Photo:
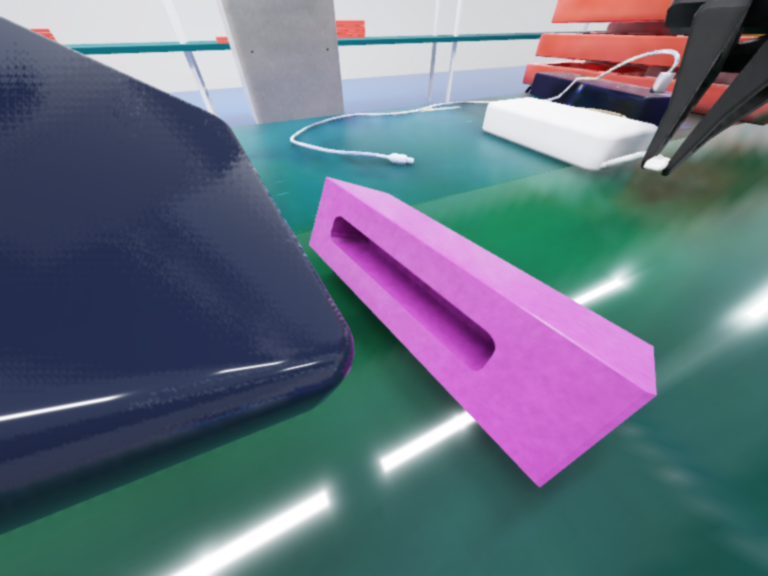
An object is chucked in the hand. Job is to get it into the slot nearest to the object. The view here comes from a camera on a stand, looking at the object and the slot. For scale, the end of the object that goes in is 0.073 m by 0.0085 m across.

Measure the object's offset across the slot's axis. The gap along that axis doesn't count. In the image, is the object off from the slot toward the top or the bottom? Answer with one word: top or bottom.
top
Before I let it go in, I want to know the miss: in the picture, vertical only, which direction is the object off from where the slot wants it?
Up
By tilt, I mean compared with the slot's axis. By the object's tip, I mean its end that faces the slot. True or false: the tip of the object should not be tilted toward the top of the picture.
False
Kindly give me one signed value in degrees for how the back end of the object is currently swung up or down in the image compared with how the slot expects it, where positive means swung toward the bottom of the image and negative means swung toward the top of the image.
-5°
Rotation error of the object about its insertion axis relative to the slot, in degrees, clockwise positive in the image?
+12
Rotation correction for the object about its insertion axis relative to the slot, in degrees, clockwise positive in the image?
-12
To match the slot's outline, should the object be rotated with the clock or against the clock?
against
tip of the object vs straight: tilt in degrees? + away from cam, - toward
+5°
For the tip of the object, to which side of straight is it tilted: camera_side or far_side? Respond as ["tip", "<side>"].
["tip", "far_side"]
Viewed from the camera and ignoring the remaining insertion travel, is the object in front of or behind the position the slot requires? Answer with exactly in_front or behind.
in_front
